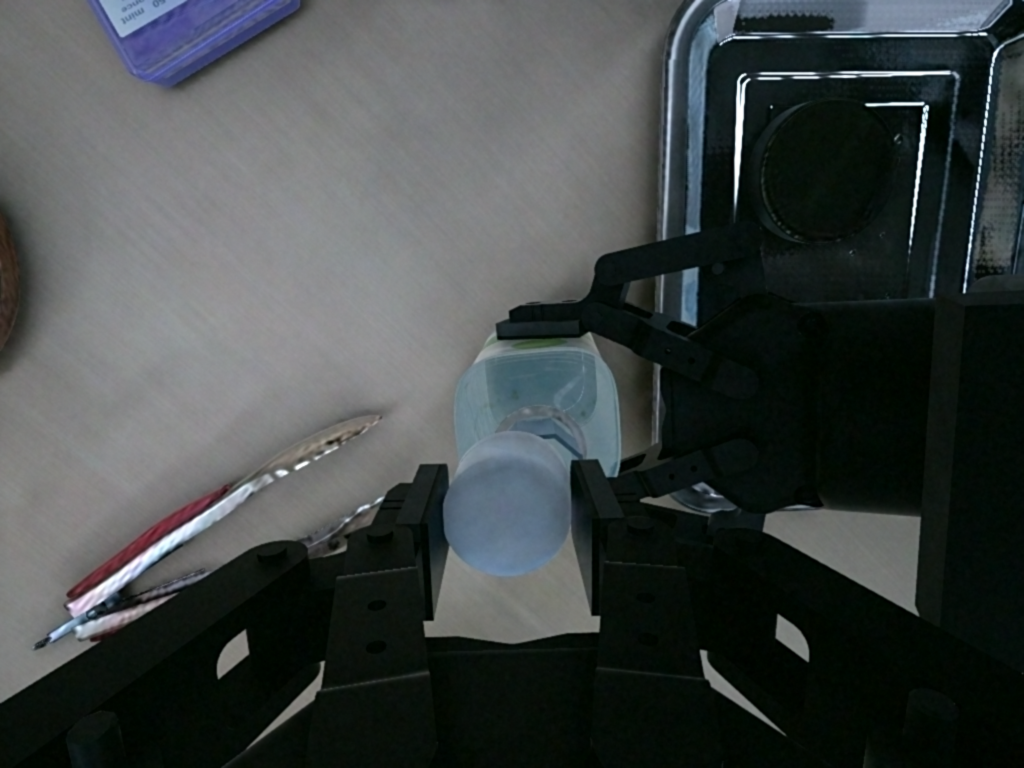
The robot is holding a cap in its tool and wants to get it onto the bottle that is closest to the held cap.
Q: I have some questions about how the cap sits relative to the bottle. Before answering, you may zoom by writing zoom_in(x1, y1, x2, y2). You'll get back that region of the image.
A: zoom_in(370, 290, 640, 560)
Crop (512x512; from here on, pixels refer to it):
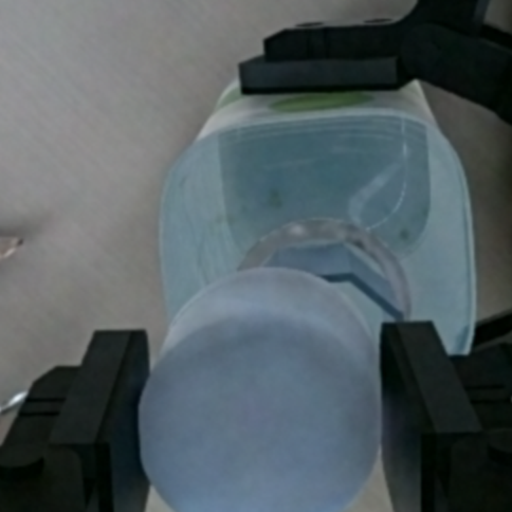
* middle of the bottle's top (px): (324, 354)
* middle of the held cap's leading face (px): (270, 372)
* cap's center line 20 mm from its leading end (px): (272, 434)
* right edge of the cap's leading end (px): (380, 354)
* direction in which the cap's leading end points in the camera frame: [-0.01, -0.22, 0.97]
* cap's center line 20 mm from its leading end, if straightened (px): (276, 433)
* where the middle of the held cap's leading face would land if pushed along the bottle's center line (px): (266, 341)
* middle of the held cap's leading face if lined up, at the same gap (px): (332, 386)
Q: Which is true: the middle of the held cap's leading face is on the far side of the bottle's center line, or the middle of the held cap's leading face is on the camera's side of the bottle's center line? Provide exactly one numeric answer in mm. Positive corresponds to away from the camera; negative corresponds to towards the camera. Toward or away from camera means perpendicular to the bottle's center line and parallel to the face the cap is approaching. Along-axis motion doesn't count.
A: -3.7
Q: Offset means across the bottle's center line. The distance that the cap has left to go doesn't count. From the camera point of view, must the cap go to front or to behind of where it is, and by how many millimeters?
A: To behind, 3.7 mm
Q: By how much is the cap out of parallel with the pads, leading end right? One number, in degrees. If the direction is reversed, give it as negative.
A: -0.1
